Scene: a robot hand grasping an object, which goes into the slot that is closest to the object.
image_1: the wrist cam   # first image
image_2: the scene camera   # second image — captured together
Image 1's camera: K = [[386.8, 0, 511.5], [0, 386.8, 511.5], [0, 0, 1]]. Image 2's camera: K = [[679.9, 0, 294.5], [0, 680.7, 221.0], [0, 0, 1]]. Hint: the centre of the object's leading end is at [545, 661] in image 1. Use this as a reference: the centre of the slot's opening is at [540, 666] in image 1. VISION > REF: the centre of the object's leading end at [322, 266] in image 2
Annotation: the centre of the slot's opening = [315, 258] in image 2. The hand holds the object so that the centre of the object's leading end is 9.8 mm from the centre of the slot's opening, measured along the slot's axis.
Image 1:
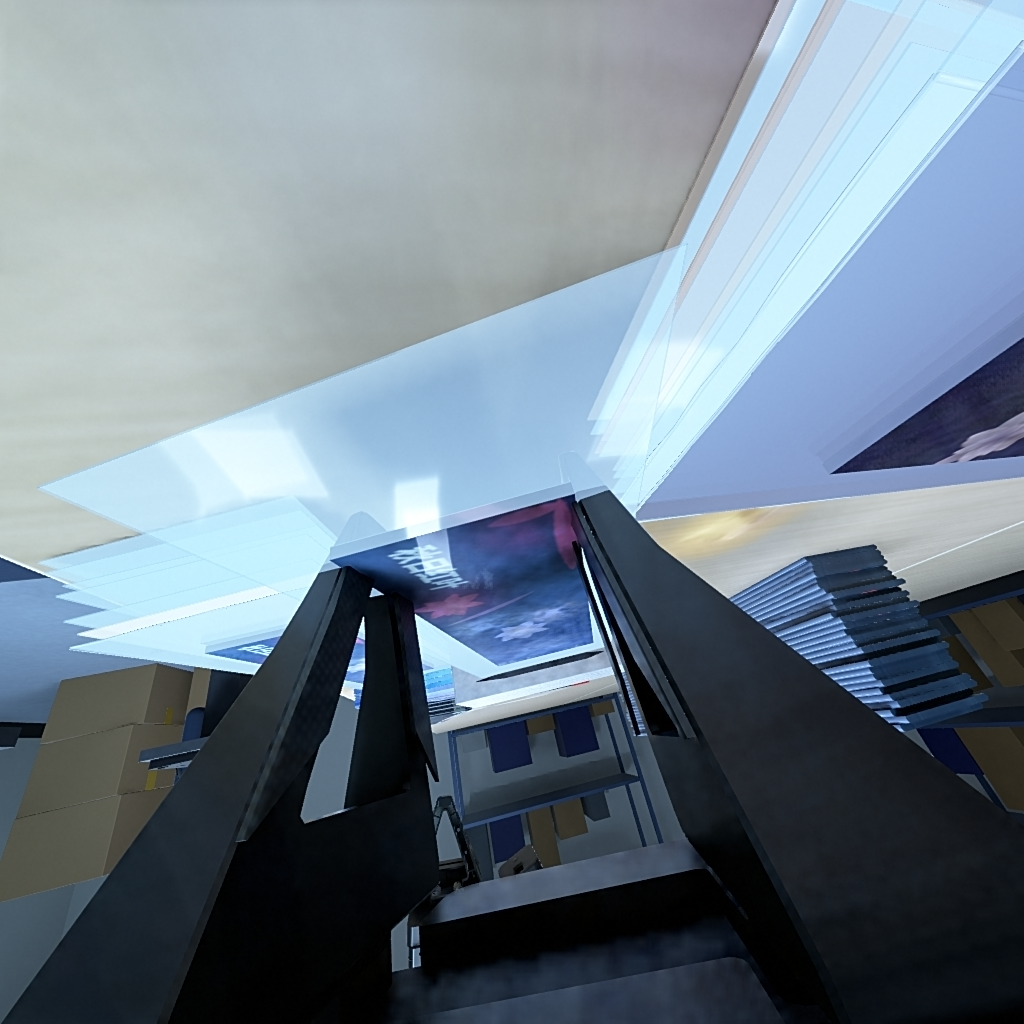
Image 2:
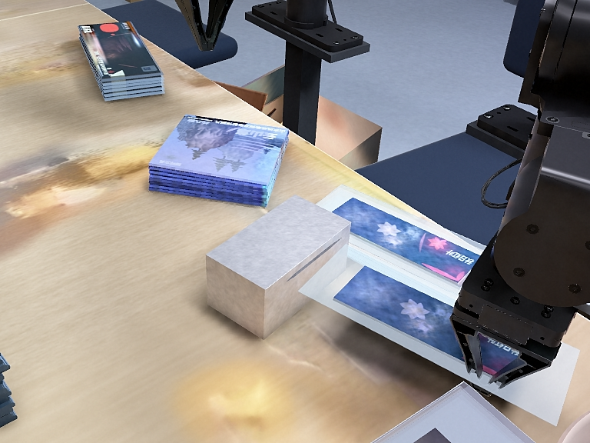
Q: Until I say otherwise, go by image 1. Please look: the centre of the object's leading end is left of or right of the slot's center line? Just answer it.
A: right

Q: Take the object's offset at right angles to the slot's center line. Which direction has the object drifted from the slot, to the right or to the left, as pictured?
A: It has drifted to the right.

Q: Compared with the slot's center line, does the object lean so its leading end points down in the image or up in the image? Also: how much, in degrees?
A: down, 1 degree
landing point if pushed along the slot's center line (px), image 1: [545, 664]
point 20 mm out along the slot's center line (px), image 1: [539, 661]
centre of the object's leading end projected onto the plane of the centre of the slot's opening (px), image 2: [312, 261]
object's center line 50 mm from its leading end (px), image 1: [532, 644]

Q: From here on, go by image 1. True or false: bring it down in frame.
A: True

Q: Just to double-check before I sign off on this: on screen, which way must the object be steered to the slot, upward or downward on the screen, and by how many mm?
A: Downward, 1.2 mm
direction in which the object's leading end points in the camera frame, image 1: [0.19, 0.49, 0.85]
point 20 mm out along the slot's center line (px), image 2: [335, 269]
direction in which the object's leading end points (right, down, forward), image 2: [-0.83, -0.39, 0.39]
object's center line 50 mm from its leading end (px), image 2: [376, 292]
